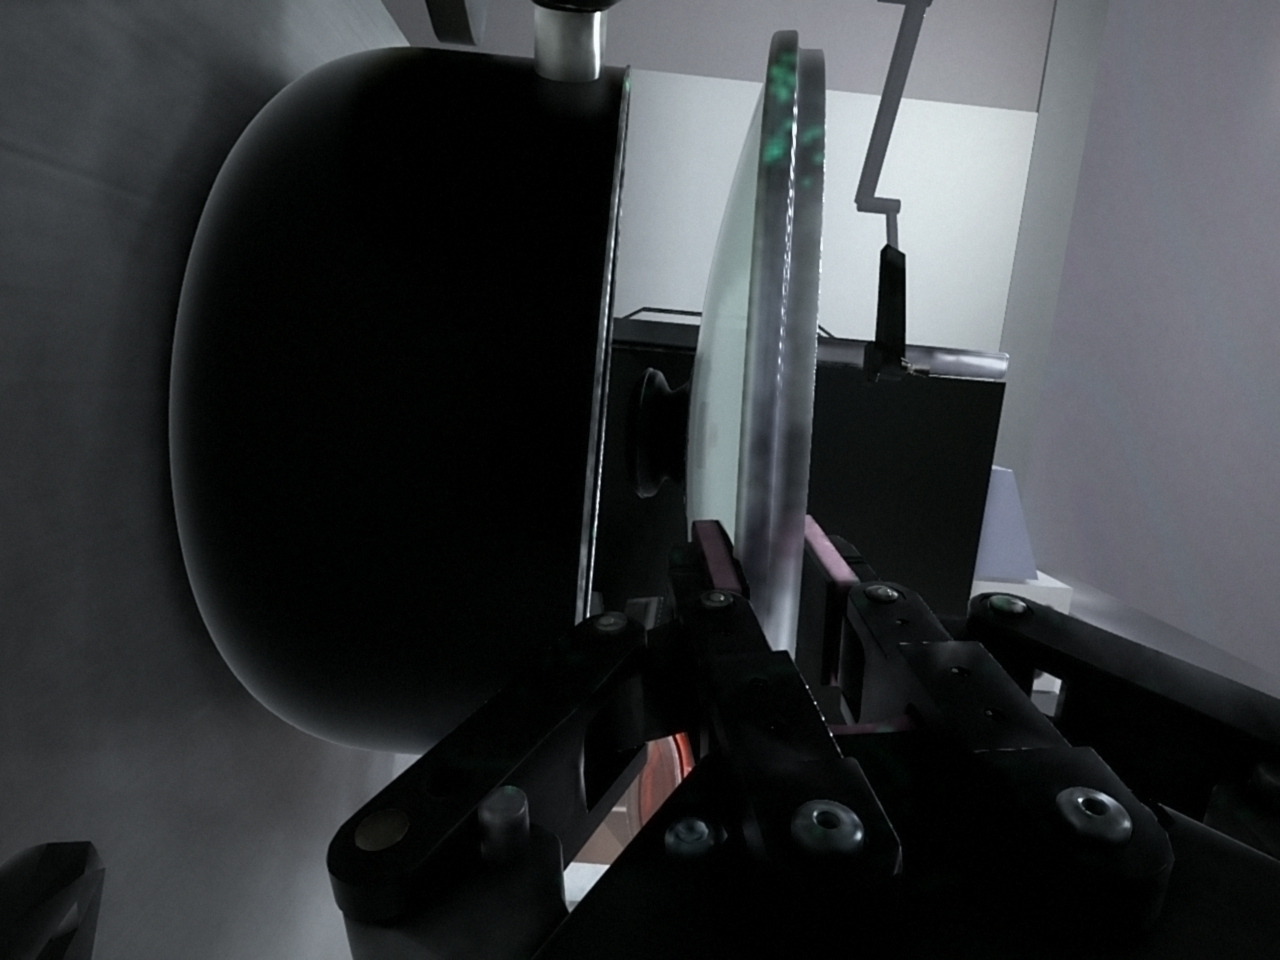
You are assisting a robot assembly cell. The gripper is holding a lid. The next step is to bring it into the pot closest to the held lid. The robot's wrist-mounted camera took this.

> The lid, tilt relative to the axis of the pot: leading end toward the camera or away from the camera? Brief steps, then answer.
If it were straight, the lid would be seen about 92° from end-on
It's seen about 79° from end-on
Its tail end leans 92 - 79 = 13° toward the camera, so its leading end points away from the camera
Final answer: away

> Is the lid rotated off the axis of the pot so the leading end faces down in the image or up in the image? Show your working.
Leading end at (626, 433)
50 mm back along its center line: (765, 440)
If it were straight, that would be at (761, 444)
The difference has a component of 4.4 px up in the image
At about 2.78 px/mm, that's 4.4 / 2.78 = 1.6 mm
Its tail end leans asin(1.6 / 50) = 2° that way, so its leading end points down in the image
Final answer: down
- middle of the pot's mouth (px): (601, 428)
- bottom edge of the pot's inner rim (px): (576, 732)
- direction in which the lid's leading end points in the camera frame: [-0.98, -0.06, 0.17]
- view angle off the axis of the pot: 90°
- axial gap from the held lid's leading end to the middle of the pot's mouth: 9.4 mm
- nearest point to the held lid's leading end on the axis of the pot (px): (625, 430)
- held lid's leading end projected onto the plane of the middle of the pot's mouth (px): (600, 430)
